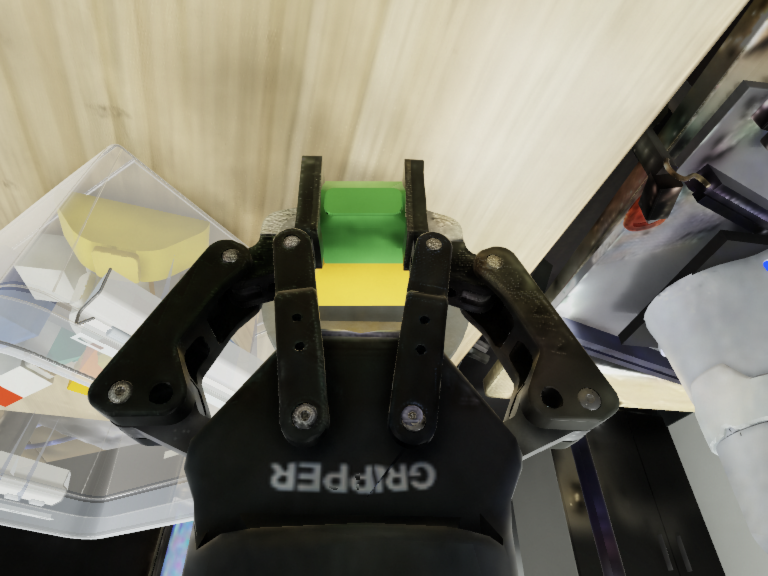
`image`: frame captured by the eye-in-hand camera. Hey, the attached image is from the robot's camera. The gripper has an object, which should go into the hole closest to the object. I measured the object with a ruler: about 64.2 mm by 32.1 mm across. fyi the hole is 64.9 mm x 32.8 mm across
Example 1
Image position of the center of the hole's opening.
[366, 292]
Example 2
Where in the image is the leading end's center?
[366, 276]
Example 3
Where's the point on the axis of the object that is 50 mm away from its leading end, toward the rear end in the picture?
[363, 227]
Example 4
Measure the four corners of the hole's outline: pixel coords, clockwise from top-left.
[307, 262], [426, 265], [428, 322], [303, 320]
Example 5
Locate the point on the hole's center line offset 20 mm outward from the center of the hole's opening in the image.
[366, 277]
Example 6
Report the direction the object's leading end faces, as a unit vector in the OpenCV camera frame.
[-0.02, 0.37, 0.93]
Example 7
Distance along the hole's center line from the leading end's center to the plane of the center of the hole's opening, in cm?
1.48 cm
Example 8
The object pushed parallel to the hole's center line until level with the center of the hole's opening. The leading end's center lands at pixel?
[366, 286]
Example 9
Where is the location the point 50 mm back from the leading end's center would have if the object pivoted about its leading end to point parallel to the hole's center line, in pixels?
[365, 228]
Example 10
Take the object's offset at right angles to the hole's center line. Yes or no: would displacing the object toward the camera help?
Yes
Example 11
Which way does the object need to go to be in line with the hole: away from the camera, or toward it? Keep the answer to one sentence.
It needs to go toward the camera.
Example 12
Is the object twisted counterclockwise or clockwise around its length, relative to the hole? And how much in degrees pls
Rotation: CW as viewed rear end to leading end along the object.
Counterclockwise, 1 degree
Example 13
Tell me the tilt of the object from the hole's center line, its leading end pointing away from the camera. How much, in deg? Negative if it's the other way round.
0
